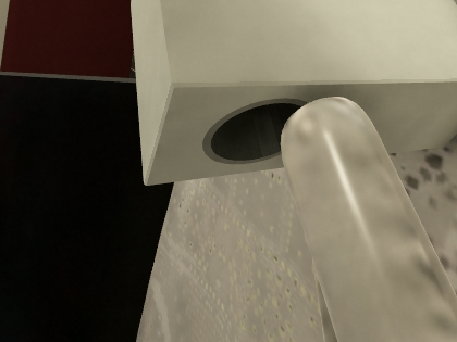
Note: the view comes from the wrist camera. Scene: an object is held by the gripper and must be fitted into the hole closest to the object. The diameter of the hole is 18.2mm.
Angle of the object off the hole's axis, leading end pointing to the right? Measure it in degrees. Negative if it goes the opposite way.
-1

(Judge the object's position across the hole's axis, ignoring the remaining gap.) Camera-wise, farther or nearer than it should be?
Nearer

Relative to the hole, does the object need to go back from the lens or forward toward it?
Back from the lens, 6.0 mm.

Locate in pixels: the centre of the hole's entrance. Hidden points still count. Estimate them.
[263, 133]

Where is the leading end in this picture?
[317, 114]

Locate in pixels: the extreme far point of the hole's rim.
[272, 154]

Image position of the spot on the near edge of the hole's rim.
[252, 108]

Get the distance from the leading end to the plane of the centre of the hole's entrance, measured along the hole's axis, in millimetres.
3.4 mm

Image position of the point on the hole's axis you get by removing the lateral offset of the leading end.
[267, 149]

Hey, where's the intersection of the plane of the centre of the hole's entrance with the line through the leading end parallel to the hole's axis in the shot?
[311, 98]
